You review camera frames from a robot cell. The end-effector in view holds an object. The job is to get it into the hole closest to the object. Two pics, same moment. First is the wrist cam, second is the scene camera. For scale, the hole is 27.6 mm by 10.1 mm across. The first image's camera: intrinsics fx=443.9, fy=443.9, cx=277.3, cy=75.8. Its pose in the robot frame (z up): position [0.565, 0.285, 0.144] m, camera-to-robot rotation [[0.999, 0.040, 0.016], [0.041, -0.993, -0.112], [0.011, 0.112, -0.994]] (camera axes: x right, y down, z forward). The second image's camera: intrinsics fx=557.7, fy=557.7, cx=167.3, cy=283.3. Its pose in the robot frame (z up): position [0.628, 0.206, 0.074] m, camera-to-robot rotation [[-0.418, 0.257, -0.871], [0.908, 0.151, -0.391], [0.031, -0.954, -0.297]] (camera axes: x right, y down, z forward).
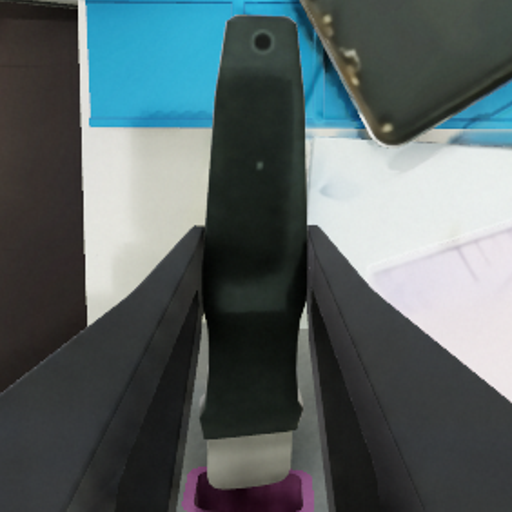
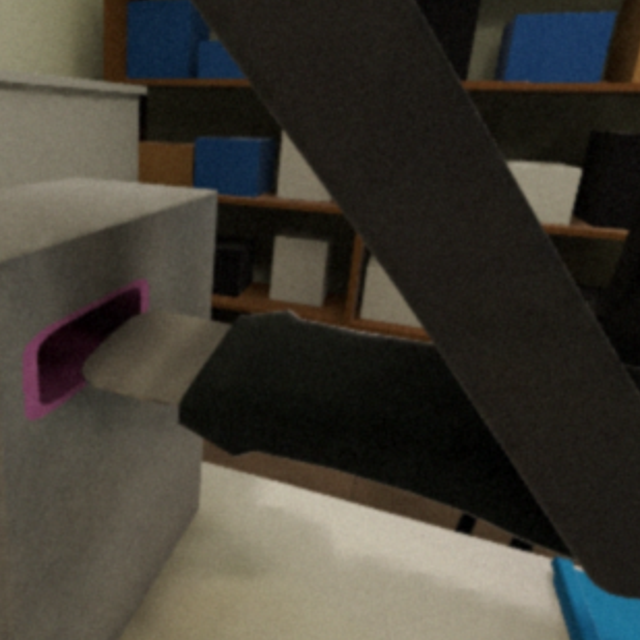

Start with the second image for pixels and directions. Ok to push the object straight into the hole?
No. Roll the object 8° clockwise, as seen from its tail end. Then slide it straight in.
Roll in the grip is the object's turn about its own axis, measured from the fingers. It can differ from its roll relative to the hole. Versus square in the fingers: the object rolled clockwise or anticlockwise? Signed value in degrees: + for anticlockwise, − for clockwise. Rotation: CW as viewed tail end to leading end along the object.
6
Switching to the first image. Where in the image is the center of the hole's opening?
(249, 490)
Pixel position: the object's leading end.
(249, 486)
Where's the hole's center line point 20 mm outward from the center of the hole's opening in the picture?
(251, 420)
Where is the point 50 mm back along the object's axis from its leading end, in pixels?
(254, 303)
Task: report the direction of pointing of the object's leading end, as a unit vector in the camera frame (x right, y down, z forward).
[-0.03, 0.99, 0.10]
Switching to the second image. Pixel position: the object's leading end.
(107, 339)
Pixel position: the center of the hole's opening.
(96, 339)
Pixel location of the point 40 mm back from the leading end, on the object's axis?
(405, 406)
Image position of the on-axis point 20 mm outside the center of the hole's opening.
(227, 368)
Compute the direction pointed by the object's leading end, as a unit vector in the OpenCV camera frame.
[-0.91, -0.16, 0.38]
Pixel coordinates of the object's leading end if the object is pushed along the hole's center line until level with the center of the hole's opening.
(97, 336)
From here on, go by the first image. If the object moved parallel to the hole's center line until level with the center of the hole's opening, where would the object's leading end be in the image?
(248, 492)
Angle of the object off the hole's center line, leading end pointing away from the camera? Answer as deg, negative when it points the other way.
-1
